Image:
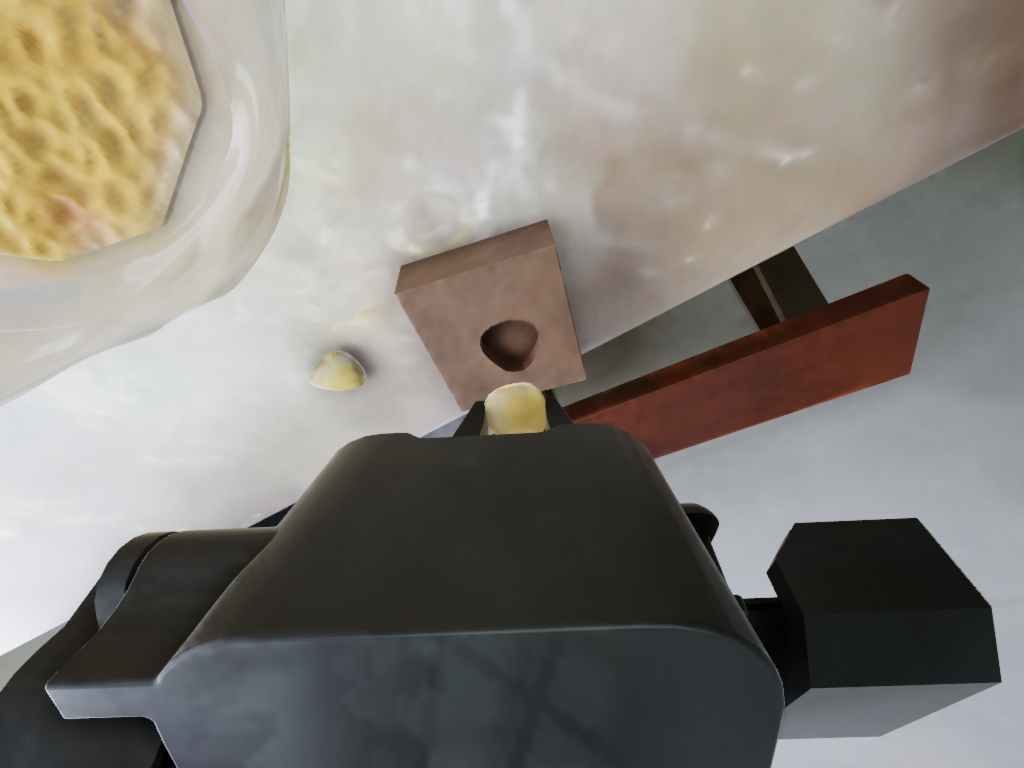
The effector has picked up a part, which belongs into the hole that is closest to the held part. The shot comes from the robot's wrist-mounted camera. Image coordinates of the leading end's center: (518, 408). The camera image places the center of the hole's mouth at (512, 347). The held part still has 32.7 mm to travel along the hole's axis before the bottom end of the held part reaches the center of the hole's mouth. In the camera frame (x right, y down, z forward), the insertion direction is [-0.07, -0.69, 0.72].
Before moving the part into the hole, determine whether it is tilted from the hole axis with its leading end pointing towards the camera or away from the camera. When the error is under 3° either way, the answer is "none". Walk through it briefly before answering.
If it were straight, the part would be seen about 47° from end-on
It's seen about 35° from end-on
Its tail end leans 47 - 35 = 12° towards the camera, so its leading end points away from the camera
So: away
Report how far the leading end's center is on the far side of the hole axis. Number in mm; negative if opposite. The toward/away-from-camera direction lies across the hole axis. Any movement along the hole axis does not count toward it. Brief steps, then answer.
Leading end at (518, 408), hole at (512, 347)
Gap along the axis ≈ 32.7 mm
Pushed straight in, it lands at (512, 356)
Its miss has a component of 8.8 px away from the camera
Scale that way ≈ 1.71 px/mm
Offset = 8.8 / 1.71 = 5.1 mm
So: +5.1
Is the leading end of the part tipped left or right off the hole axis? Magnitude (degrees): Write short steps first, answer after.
Leading end at (518, 408)
10 mm back along its center line: (518, 423)
If it were straight, that would be at (520, 427)
The difference has a component of 1.1 px left
At about 2.61 px/mm, that's 1.1 / 2.61 = 0.4 mm
Its tail end leans asin(0.4 / 10) = 2° that way, so its leading end points right
So: right, 2°
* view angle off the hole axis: 39°
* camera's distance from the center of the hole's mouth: 19.1 cm
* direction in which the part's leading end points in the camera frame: [-0.01, -0.52, 0.85]
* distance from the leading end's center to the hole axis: 5.2 mm
